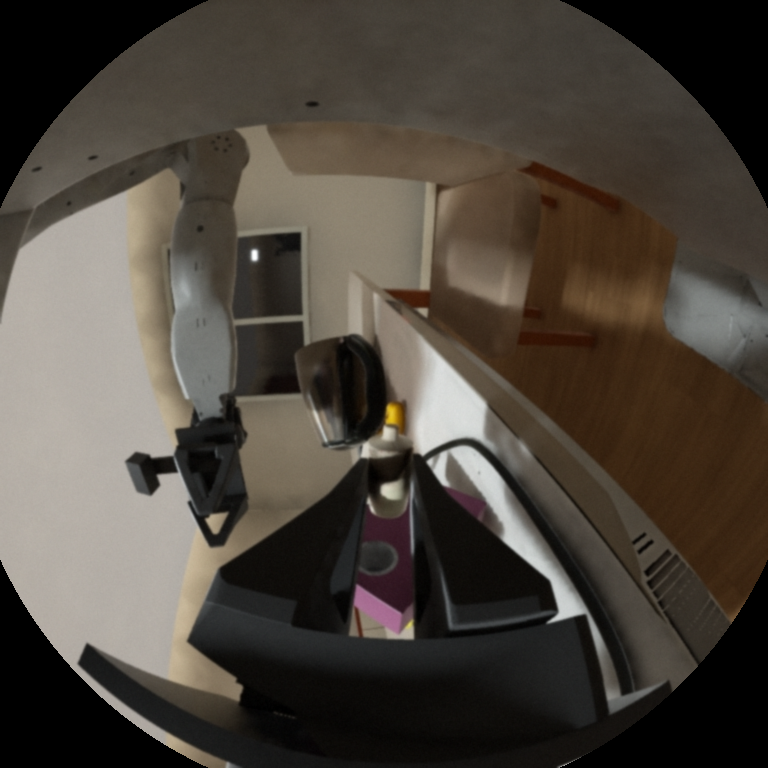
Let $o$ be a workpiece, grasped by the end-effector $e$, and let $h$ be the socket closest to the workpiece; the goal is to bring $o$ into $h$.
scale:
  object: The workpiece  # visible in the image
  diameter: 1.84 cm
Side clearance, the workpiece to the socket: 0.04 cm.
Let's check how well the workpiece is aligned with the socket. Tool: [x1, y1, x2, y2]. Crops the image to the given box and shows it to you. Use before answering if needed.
[260, 360, 510, 610]
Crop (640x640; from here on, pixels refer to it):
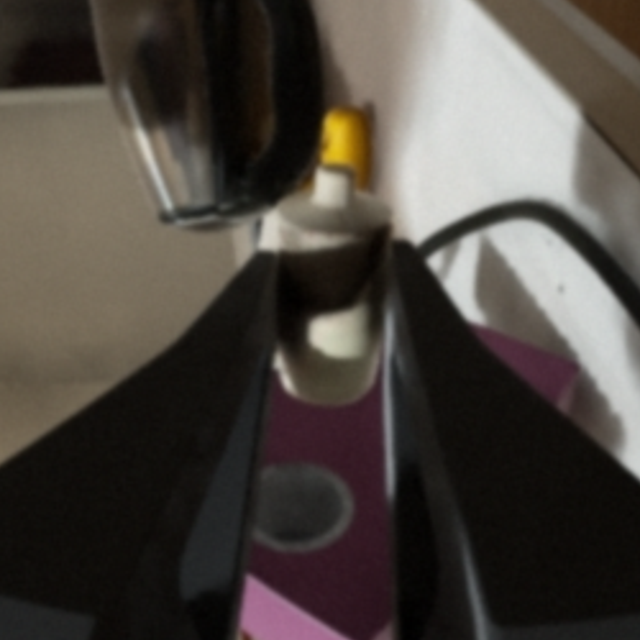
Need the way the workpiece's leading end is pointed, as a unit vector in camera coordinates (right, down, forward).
[-0.03, 0.98, 0.22]
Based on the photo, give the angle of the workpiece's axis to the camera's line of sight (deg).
53°
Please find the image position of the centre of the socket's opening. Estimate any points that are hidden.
(294, 505)
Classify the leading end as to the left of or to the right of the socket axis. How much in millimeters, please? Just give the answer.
Right, 5.6 mm
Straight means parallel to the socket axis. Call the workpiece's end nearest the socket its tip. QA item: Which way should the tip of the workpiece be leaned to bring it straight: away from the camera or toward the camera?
The tip should be leaned 7° away from the camera.
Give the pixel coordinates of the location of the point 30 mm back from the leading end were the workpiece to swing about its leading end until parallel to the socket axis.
(331, 232)
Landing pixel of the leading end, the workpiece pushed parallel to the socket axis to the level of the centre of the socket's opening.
(322, 507)
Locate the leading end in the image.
(327, 379)
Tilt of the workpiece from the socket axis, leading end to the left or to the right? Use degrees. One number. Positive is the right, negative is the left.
-1
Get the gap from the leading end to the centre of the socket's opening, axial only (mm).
37.0 mm
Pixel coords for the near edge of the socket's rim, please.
(293, 542)
